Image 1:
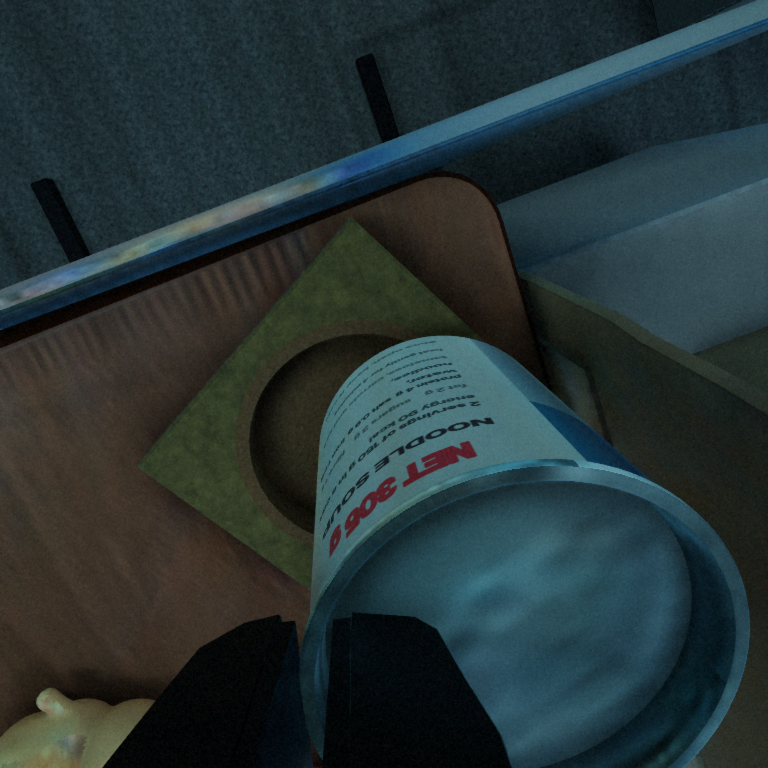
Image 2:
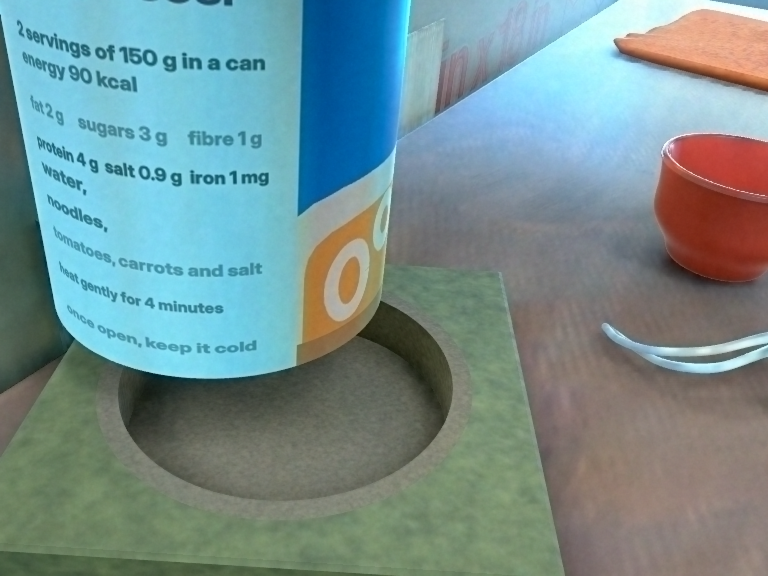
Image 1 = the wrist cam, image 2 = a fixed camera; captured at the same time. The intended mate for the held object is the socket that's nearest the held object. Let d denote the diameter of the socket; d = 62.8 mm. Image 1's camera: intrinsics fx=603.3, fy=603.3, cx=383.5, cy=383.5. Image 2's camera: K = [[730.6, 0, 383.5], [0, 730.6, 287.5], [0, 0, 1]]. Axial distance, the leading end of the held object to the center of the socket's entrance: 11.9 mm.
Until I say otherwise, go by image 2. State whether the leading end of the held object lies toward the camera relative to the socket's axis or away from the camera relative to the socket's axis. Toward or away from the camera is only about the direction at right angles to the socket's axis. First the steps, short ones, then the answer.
Image 2: leading end at x=225, y=279, socket at x=290, y=371
Image 1: leading end at x=437, y=450, socket at x=362, y=444
Let g be the gap along the axis, d the offset away from image 2's camera, and s the offset to the right in image 2
s ≈ -11.9 mm
In image 2 it looks 18.4 mm out along the axis: 0.77 g + 0.64 d + 0.03 s = 18.4
In image 1 it looks 19.3 mm across the axis (right is positive): 0.79 d - 0.62 s = 19.3
Solving: g = 11.8 mm, d = 15.1 mm
Answer: Away
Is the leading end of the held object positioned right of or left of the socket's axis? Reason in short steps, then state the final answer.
Leading end at x=225, y=279, socket at x=290, y=371
Gap along the axis ≈ 11.9 mm
Pushed straight in, it lands at x=228, y=327
Its miss has a component of 60.5 px left
Scale that way ≈ 5.08 px/mm
Offset = 60.5 / 5.08 = 11.9 mm
Answer: Left
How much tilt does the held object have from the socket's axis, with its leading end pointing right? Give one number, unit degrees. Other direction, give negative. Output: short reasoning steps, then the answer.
Leading end at x=225, y=279
50 mm back along its center line: x=215, y=16
If it were straight, that would be at x=208, y=17
The difference has a component of 6.4 px right
At about 6.36 px/mm, that's 6.4 / 6.36 = 1.0 mm
Its back end leans asin(1.0 / 50) = 1° that way, so its leading end points left
Answer: -1
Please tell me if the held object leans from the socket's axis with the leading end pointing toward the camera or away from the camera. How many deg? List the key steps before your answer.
Leading end at x=225, y=279
50 mm back along its center line: x=215, y=16
If it were straight, that would be at x=208, y=17
The difference has a component of 0.7 px away from the camera
At about 1.52 px/mm, that's 0.7 / 1.52 = 0.5 mm
Its back end leans asin(0.5 / 50) = 1° that way, so its leading end points toward the camera
Answer: 1° toward
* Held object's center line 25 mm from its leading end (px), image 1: x=455, y=495
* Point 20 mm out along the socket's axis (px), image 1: x=366, y=473
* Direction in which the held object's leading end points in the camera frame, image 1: [-0.08, -0.29, 0.95]
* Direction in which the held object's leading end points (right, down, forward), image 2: [-0.08, 0.84, 0.53]
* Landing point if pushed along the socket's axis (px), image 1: x=430, y=434
